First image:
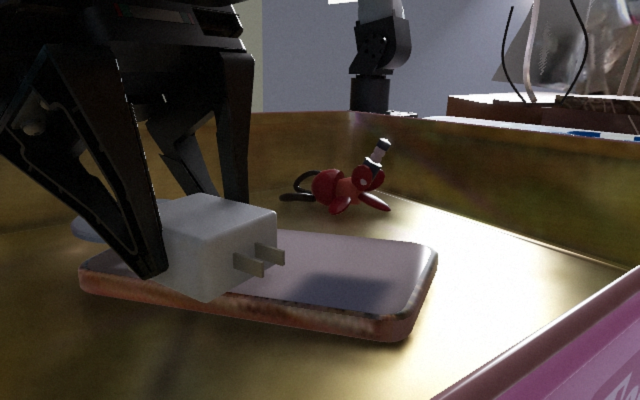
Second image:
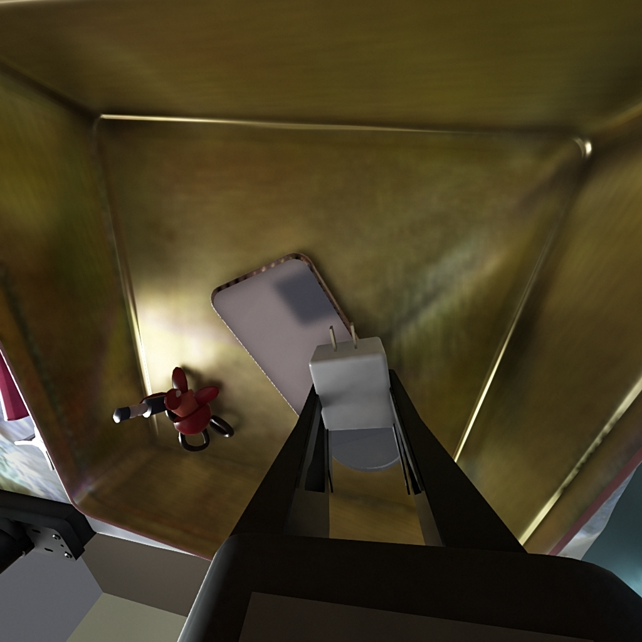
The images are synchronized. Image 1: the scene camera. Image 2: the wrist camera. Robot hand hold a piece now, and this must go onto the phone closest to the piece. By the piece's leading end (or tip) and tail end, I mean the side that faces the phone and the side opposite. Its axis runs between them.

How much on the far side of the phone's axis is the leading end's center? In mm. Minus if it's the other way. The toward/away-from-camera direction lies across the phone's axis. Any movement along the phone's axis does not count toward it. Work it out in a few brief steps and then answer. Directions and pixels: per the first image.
The first image: leading end at (204, 267), phone at (269, 255)
The second image: leading end at (352, 372), phone at (307, 362)
Let g be the gap along the axis, d the offset away from the first image's camera, and s the offset to the right in the first image
s ≈ -28.8 mm
In the first image it looks -4.8 mm out along the axis: 0.91 g + 0.41 d + 0.03 s = -4.8
In the second image it looks -6.8 mm out along the axis: 0.52 g + 0.84 d - 0.14 s = -6.8
Solving: g = 2.1 mm, d = -14.2 mm
Answer: -14.2
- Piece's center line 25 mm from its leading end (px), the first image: (200, 212)
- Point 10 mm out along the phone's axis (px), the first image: (269, 235)
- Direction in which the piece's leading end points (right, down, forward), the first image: [-0.02, 0.95, 0.30]
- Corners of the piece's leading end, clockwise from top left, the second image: (315, 344), (379, 335), (389, 399), (330, 404)
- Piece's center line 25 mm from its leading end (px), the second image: (352, 396)
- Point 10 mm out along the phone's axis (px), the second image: (304, 369)
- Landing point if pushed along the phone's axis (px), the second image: (352, 370)
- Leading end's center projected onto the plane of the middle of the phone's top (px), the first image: (204, 272)
